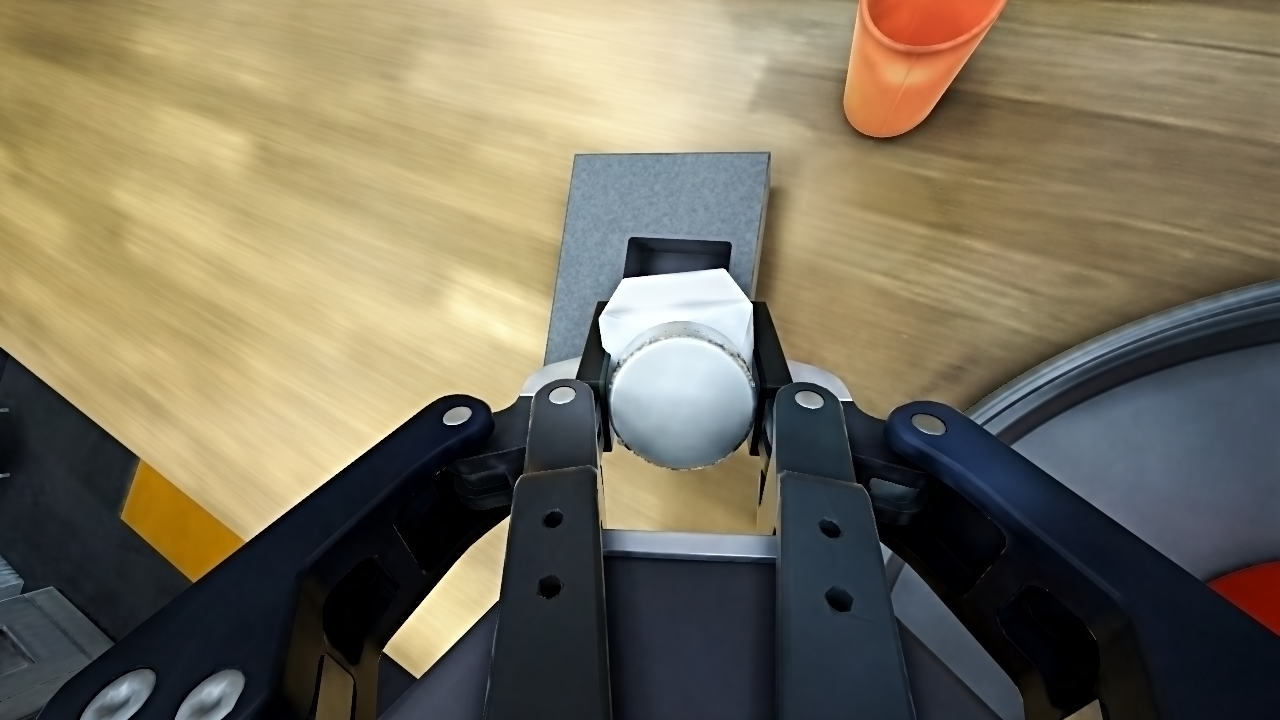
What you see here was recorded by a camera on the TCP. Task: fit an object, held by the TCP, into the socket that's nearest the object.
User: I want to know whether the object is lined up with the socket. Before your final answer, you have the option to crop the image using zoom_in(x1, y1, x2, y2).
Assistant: zoom_in(520, 30, 990, 500)
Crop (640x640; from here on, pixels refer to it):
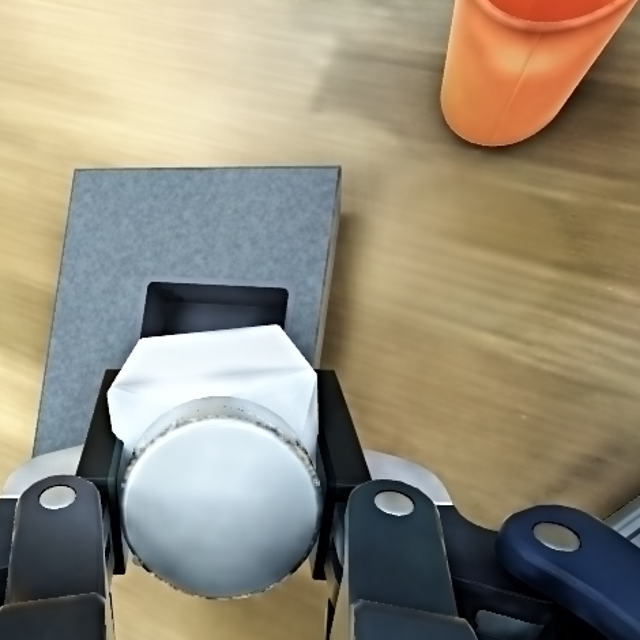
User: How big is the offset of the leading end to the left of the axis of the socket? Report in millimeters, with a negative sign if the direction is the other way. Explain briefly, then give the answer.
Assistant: Leading end at (214, 399), socket at (206, 356)
Gap along the axis ≈ 14.3 mm
Pushed straight in, it lands at (224, 407)
Its miss has a component of 18.2 px right
Scale that way ≈ 3.56 px/mm
Offset = 18.2 / 3.56 = 5.1 mm
Answer: -5.1
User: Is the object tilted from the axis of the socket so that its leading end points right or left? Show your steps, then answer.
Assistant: Leading end at (214, 399)
50 mm back along its center line: (218, 477)
If it were straight, that would be at (154, 357)
The difference has a component of 55.3 px right
At about 5.68 px/mm, that's 55.3 / 5.68 = 9.7 mm
Its rear end leans asin(9.7 / 50) = 11° that way, so its leading end points left
Answer: left
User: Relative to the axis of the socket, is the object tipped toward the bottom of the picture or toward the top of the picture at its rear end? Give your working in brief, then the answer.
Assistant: Leading end at (214, 399)
50 mm back along its center line: (218, 477)
If it were straight, that would be at (154, 357)
The difference has a component of 118.8 px toward the bottom of the picture
At about 5.82 px/mm, that's 118.8 / 5.82 = 20.4 mm
Its rear end leans asin(20.4 / 50) = 24° that way, so its leading end points toward the top of the picture
Answer: down
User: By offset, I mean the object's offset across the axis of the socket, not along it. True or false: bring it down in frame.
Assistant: False
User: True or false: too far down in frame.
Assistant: True
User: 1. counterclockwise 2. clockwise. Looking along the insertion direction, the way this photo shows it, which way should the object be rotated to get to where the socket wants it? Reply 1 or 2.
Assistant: 2
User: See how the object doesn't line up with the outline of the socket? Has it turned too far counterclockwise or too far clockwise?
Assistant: counterclockwise
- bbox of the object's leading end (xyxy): [137, 323, 286, 468]
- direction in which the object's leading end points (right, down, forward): [0.07, -0.35, 0.93]
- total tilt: 27°
